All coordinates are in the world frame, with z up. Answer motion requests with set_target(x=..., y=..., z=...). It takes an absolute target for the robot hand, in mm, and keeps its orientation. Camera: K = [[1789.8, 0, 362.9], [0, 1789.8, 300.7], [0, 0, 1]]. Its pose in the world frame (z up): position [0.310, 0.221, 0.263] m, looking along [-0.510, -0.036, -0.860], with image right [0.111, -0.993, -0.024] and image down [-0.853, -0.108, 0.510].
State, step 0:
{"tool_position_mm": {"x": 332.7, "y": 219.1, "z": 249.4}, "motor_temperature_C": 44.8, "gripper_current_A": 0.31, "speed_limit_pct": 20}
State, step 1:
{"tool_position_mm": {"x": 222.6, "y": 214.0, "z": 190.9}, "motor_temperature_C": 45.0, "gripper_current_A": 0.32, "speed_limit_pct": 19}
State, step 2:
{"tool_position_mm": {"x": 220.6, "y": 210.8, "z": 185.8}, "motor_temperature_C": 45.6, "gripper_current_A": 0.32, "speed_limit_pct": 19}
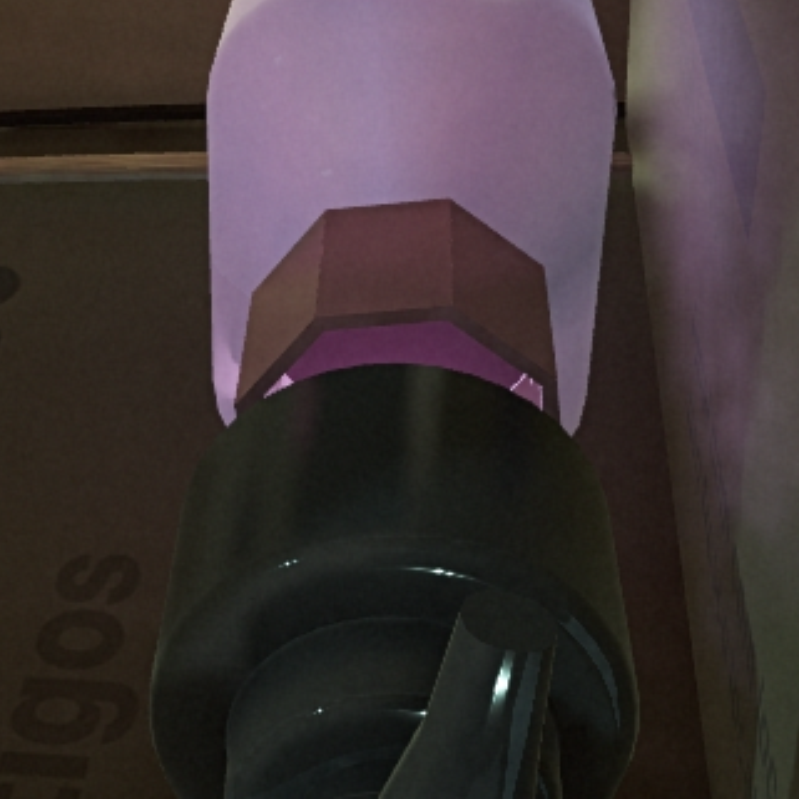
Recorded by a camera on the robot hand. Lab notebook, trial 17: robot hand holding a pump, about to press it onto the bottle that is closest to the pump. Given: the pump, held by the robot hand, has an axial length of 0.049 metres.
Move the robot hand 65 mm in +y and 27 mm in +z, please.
set_target(x=220.6, y=275.8, z=212.8)
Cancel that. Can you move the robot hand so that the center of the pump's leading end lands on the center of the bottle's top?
set_target(x=222.3, y=210.5, z=174.7)
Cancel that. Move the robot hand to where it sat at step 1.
set_target(x=222.6, y=214.0, z=190.9)
